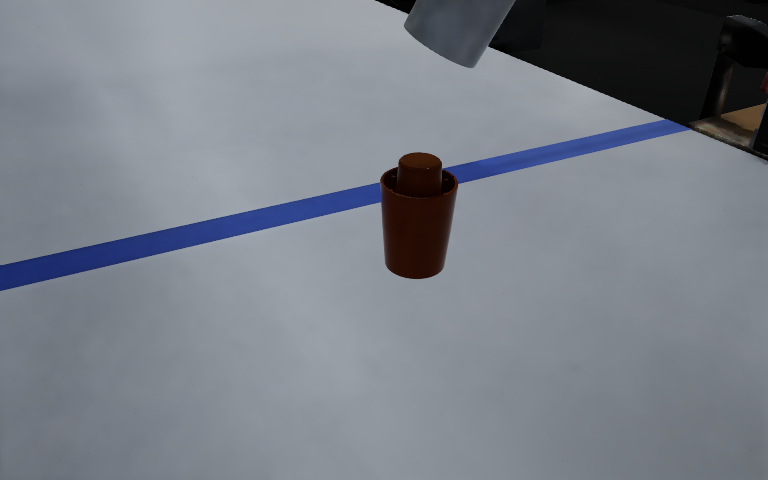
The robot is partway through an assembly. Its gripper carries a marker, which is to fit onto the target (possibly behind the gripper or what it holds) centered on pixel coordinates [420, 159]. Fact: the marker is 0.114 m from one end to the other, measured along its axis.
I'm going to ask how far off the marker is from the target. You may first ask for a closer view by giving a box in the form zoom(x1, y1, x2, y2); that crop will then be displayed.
zoom(340, 0, 590, 250)
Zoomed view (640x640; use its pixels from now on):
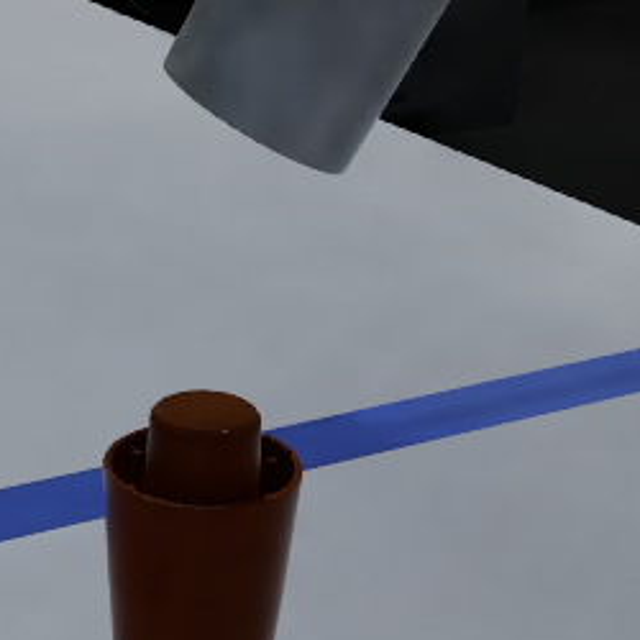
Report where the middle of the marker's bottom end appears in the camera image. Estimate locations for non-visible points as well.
(253, 119)
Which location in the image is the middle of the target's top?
(205, 409)
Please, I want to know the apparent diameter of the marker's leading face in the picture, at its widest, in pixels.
212
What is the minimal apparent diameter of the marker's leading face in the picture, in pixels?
37
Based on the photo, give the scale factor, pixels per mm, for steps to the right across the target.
11.2
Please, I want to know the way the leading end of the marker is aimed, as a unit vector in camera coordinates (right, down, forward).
[-0.48, 0.77, 0.43]
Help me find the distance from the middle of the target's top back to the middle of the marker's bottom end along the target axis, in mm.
25.2
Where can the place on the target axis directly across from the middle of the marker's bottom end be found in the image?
(220, 125)
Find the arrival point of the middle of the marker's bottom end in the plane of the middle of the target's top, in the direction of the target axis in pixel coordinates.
(235, 400)
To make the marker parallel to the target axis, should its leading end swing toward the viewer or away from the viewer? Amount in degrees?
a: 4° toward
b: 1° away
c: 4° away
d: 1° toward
c
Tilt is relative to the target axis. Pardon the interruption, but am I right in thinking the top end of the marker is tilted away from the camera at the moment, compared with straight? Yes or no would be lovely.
Yes
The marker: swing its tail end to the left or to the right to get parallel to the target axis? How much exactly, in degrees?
27° left
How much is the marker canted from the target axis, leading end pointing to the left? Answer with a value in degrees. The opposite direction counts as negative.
27
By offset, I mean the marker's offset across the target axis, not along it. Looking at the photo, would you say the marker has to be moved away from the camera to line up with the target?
No
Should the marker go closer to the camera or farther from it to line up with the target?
Closer
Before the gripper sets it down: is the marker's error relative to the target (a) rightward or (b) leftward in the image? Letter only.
a
